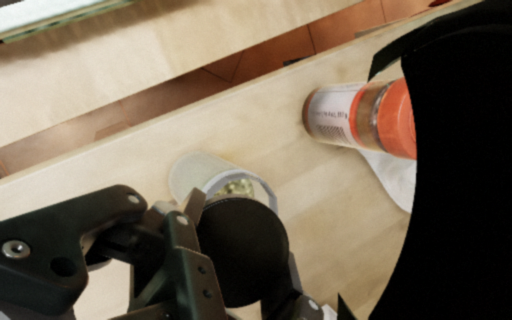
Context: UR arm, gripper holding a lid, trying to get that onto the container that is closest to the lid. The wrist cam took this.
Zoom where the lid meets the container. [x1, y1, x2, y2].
[110, 90, 340, 320]
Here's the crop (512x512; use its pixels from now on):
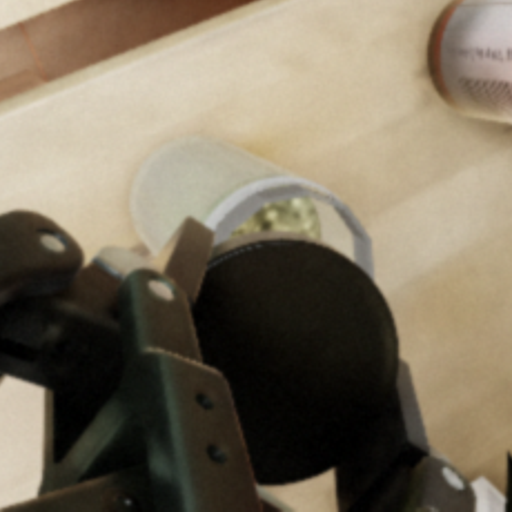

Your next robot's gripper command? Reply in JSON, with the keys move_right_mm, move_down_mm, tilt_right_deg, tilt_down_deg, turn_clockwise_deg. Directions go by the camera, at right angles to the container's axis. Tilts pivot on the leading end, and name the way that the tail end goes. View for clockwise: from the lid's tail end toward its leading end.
{"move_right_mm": 14.9, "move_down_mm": -6.3, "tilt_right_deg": 11, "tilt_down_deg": 6, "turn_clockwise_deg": 0}

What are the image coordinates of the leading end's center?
[270, 346]

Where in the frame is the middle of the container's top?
[295, 279]

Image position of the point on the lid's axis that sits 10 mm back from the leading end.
[277, 360]

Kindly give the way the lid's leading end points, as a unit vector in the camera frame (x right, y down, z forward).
[-0.21, -0.05, 0.98]

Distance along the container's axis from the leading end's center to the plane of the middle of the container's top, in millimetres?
23 mm

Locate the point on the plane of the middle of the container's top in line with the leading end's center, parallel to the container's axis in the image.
[238, 311]
